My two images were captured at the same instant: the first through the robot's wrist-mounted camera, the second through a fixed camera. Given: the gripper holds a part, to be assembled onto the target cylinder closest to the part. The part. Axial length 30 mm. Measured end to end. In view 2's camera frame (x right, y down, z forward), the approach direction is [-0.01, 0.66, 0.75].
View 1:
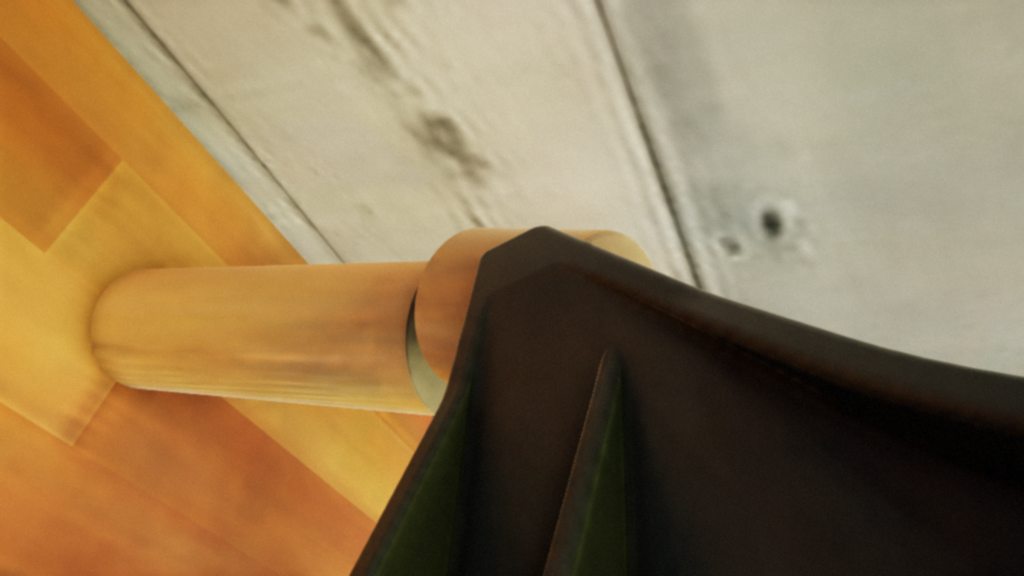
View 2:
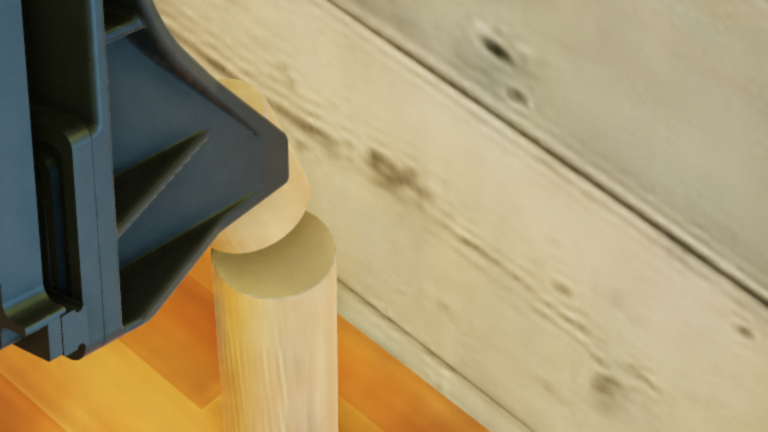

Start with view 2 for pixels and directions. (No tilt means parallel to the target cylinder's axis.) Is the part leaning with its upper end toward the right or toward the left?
Its upper end is leaning toward the left.
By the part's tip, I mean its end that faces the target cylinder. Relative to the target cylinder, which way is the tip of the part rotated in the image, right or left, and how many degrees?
Right, 17 degrees
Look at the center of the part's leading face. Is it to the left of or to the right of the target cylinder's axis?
left
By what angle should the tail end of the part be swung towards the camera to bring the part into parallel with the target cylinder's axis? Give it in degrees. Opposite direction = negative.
-1
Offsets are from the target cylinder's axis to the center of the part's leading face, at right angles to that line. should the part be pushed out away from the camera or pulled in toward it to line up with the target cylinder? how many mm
pulled in toward the camera, 6.7 mm
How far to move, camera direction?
6.7 mm toward the camera.
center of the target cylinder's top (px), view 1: (454, 338)
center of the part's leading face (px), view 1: (480, 308)
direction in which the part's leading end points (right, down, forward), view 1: [-0.69, -0.07, 0.72]
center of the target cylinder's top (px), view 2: (273, 250)
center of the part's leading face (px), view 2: (251, 203)
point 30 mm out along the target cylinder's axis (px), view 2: (269, 164)
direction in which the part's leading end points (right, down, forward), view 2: [0.29, 0.59, 0.75]
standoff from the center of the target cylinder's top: 0.94 cm
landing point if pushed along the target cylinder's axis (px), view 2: (252, 229)
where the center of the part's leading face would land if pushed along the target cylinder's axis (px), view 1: (436, 308)
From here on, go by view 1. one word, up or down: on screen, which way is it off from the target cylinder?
up
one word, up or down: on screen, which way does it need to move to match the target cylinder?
down
